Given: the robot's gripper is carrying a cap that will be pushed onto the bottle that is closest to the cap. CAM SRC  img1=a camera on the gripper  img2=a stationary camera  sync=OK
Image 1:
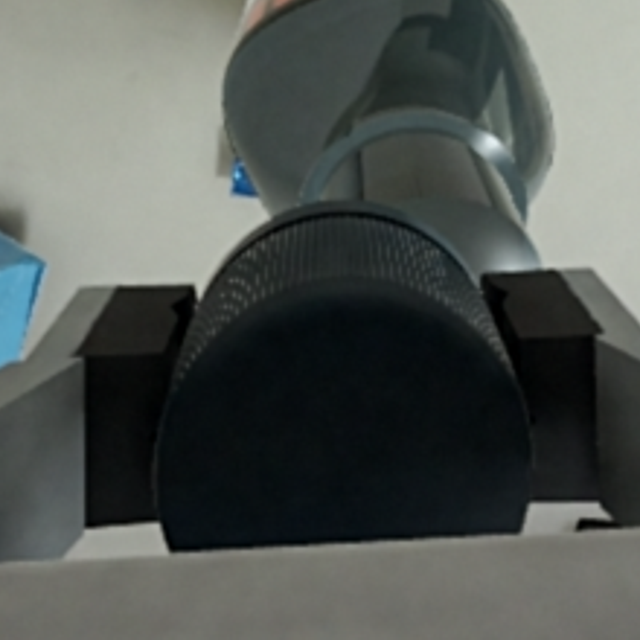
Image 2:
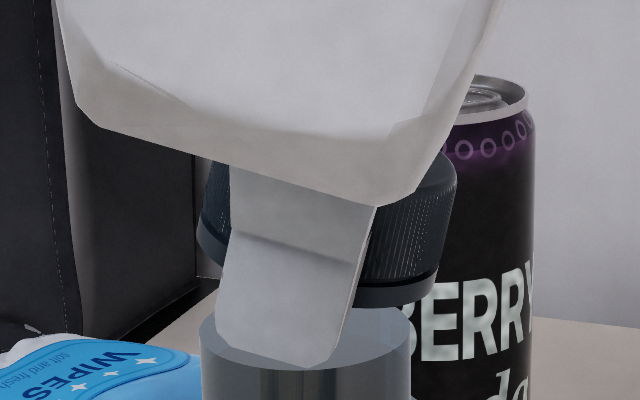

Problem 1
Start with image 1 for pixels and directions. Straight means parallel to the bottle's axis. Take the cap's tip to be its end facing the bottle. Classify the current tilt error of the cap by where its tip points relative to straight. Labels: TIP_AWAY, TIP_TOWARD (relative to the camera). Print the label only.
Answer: TIP_AWAY

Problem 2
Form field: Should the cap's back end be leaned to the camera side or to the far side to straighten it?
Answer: The back end should be leaned 13° to the far side.

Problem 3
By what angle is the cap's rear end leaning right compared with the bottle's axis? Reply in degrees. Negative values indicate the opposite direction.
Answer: 1
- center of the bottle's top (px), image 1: (431, 298)
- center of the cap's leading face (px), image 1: (340, 351)
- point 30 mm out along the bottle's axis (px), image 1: (490, 554)
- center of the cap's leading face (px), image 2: (316, 254)
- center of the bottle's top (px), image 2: (304, 327)
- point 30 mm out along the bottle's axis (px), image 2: (299, 139)
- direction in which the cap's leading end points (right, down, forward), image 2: [-0.21, 0.92, 0.33]
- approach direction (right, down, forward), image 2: [0.02, 0.95, 0.30]
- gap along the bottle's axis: 7.3 mm
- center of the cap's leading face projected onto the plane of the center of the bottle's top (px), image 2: (317, 296)
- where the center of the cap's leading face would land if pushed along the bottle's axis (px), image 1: (338, 305)

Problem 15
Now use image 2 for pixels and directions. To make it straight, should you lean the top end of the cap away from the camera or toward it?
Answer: away

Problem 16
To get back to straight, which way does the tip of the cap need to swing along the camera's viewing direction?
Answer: Toward the camera

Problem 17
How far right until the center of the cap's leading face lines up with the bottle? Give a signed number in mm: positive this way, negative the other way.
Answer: -2.1

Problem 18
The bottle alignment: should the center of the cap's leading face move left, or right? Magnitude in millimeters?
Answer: left, 2.1 mm
